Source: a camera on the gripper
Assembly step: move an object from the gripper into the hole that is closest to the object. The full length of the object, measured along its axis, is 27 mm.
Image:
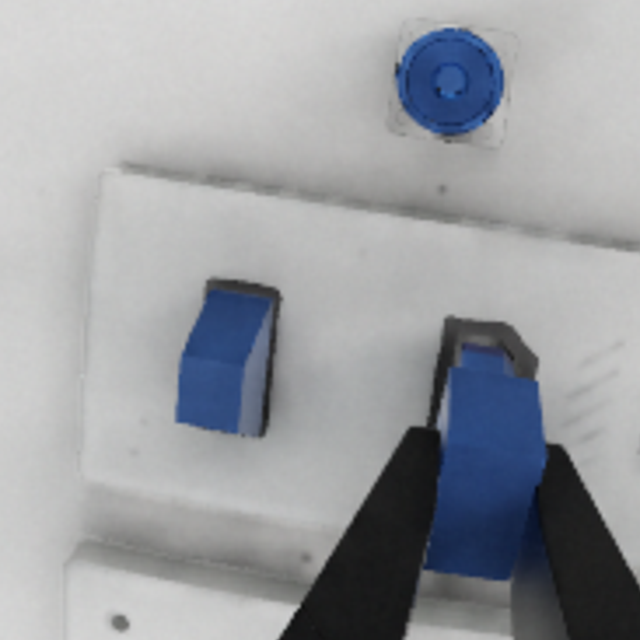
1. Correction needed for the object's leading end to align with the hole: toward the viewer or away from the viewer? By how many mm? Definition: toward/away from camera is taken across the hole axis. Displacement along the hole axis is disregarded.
1.6 mm away
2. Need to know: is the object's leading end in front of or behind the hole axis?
In front
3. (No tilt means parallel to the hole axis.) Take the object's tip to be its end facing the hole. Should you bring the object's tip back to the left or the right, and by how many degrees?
The left, 2°
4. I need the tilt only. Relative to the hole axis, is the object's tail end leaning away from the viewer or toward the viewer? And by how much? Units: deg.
17° away
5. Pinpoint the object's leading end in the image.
[477, 394]
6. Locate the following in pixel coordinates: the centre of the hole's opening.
[481, 396]
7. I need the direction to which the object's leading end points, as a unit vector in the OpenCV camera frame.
[-0.01, -0.40, 0.92]
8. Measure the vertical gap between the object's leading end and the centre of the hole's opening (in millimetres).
3.6
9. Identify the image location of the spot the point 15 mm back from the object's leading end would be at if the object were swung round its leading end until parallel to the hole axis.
[480, 429]
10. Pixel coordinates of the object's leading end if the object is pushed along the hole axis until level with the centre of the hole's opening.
[477, 387]
